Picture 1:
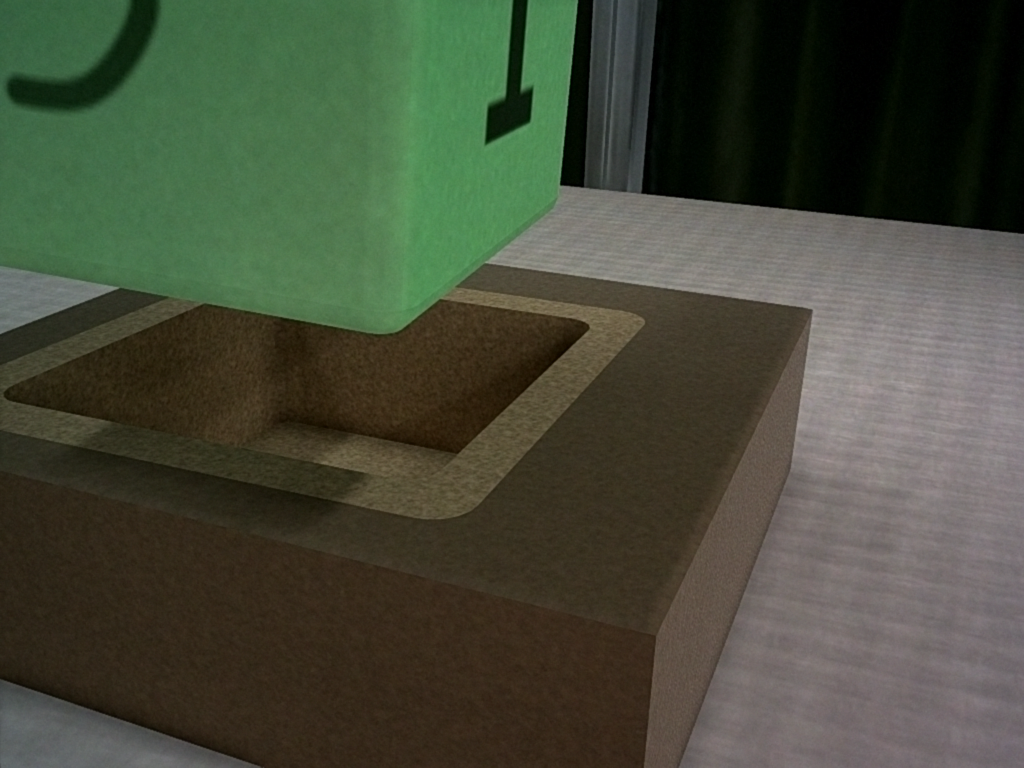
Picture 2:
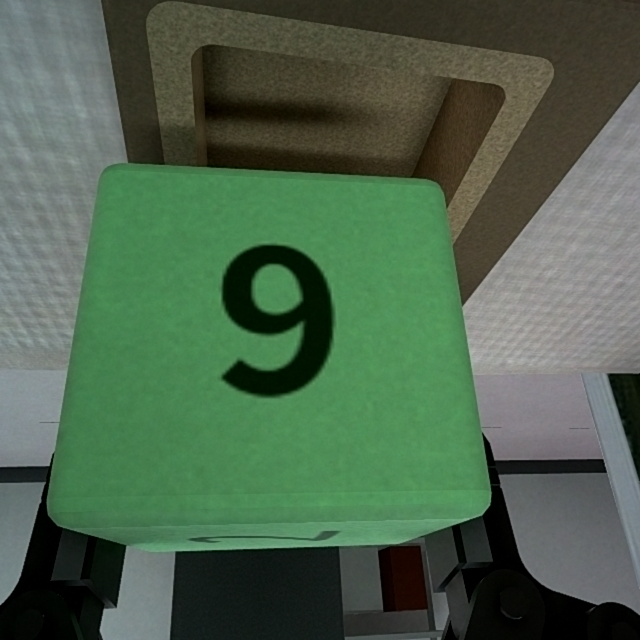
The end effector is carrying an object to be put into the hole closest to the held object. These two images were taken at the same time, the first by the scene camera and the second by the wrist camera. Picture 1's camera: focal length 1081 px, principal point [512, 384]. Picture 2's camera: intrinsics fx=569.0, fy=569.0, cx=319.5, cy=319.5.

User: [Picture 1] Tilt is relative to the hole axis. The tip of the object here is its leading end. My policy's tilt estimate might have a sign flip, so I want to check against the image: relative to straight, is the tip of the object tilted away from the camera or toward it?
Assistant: The tip is tilted away from the camera.
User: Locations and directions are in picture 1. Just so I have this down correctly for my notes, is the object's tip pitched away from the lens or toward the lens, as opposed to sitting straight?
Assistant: Away
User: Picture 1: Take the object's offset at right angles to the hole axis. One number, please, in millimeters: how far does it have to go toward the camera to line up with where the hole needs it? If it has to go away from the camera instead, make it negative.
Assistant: -15.1 mm
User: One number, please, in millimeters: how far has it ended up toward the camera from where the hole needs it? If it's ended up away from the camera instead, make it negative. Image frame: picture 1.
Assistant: +15.1 mm
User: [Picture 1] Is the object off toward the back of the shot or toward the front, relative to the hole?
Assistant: Toward the front
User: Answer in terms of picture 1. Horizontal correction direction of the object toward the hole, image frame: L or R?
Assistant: R
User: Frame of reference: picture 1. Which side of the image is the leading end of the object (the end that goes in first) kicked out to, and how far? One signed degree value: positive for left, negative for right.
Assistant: 3°
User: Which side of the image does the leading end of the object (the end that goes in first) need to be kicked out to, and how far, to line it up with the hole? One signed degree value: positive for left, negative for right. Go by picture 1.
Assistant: -3°
